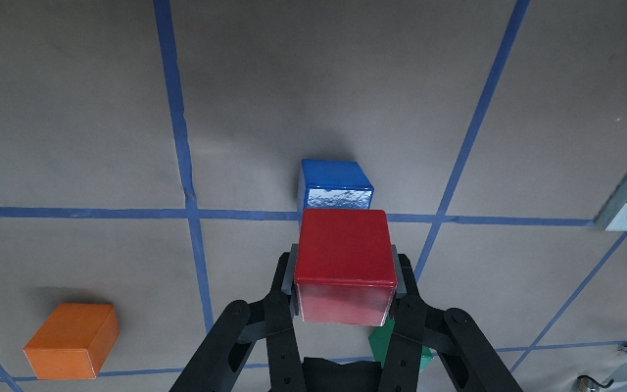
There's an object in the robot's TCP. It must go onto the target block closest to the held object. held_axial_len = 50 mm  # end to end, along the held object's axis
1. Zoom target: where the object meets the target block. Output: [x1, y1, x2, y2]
[240, 150, 430, 340]
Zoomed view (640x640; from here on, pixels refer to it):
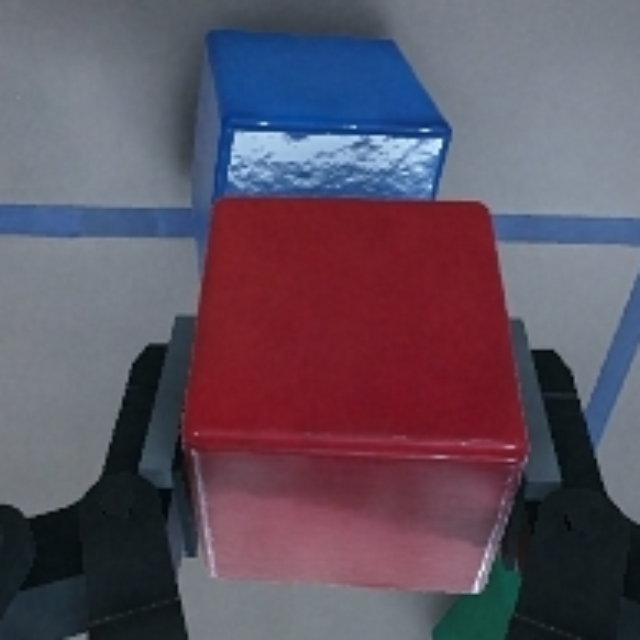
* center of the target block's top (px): (324, 223)
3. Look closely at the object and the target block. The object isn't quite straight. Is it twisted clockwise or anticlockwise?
anticlockwise
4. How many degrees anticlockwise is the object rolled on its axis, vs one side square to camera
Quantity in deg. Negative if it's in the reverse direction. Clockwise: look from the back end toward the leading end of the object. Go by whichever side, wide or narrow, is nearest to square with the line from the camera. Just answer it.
-2
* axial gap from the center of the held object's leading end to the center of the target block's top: 22.3 mm
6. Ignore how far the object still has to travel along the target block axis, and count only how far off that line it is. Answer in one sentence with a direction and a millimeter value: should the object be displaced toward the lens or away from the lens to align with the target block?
It should be displaced 1.9 mm away from the lens.
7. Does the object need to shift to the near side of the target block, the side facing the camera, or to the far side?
far
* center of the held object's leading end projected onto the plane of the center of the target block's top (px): (324, 216)
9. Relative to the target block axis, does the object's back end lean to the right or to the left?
left
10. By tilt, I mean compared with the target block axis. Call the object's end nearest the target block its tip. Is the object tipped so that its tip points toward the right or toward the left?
Its tip points toward the right.
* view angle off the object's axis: 51°
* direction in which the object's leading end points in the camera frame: [0.07, -0.68, 0.73]
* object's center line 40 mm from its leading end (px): (347, 469)
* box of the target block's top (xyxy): [204, 119, 455, 312]
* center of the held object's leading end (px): (345, 279)
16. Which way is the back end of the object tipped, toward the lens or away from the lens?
Away from the lens
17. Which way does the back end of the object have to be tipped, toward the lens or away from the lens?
Toward the lens
